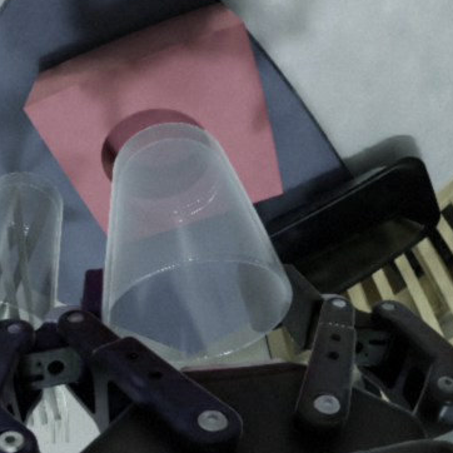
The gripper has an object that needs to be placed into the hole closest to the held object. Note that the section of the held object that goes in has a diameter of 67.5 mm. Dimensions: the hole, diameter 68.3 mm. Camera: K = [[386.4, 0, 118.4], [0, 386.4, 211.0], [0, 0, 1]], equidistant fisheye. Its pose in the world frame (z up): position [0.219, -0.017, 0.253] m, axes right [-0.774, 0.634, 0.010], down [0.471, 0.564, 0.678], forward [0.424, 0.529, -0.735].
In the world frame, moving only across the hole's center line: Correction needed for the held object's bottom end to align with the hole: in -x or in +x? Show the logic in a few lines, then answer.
Move right ≈ -6.4 mm, along [-0.89, 0.46, 0.00]
Move away from the camera ≈ 4.7 mm, along [0.46, 0.89, 0.00]
x: -6.4 × -0.89 + 4.7 × 0.46 = 7.9 mm
=> +x

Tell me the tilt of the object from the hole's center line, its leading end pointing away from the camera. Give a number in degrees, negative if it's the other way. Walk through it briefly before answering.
If it were straight, the object would be seen about 37° from end-on
It's seen about 37° from end-on
Its back end leans 37 - 37 = 0°
=> 0

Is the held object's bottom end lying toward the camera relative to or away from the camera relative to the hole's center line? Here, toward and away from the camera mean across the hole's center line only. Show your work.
Leading end at (169, 170), hole at (156, 157)
Gap along the axis ≈ 21.2 mm
Pushed straight in, it lands at (165, 149)
Its miss has a component of 6.3 px toward the camera
Scale that way ≈ 1.34 px/mm
Offset = 6.3 / 1.34 = 4.7 mm
=> toward

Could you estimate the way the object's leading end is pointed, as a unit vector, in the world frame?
[0.02, 0.00, -1.00]

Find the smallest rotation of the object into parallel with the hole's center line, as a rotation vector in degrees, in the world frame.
[0, 1, 0]
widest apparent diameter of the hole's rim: 110 px
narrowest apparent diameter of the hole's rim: 90 px
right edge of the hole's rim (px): (211, 148)
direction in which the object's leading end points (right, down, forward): [-0.02, -0.67, 0.74]
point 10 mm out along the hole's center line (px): (158, 167)
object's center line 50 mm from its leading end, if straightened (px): (181, 234)
